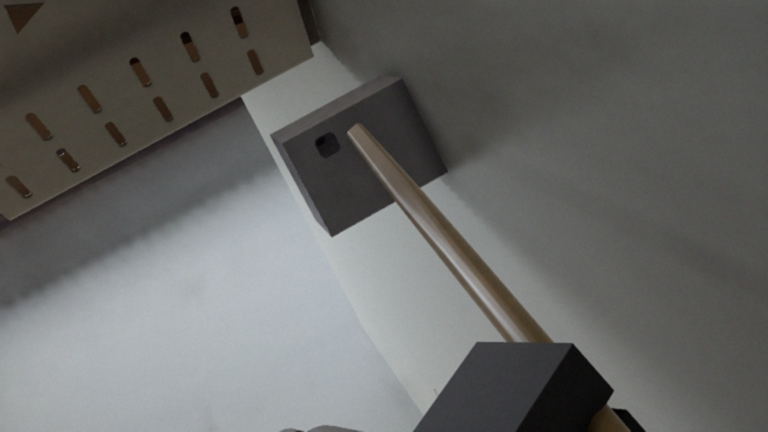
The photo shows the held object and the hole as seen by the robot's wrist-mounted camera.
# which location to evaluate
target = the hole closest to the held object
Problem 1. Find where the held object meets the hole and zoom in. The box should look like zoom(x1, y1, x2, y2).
zoom(290, 60, 390, 160)
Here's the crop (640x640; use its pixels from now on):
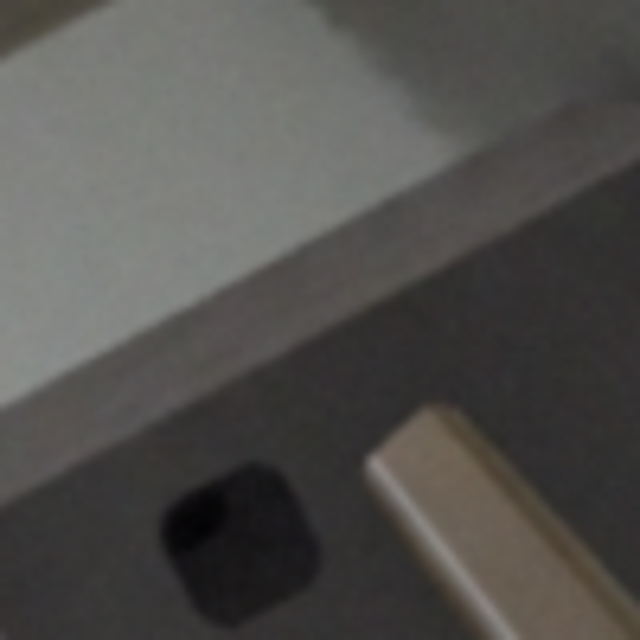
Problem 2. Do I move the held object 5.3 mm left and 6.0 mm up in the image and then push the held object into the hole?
No. That move goes the wrong way. Swing the held object's rear end 5 degrees right and 4 degrees up in the image, pivoting on its leading end. Turn it 16 degrees clockwise, as seen from its rear end. Move the held object 5.3 mm left and 6.0 mm down in the image. Then guide it straight in.
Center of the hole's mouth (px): [241, 545]
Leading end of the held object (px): [434, 474]
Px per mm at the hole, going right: 18.0
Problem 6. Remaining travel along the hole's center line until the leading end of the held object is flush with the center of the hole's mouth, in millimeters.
Can't tell exactly when looking along the axis: roughly 7 to 40 mm. A side view would help.
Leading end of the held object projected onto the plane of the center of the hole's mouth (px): [336, 434]
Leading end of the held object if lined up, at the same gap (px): [332, 594]
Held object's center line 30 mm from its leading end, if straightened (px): [574, 532]
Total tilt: 6 degrees
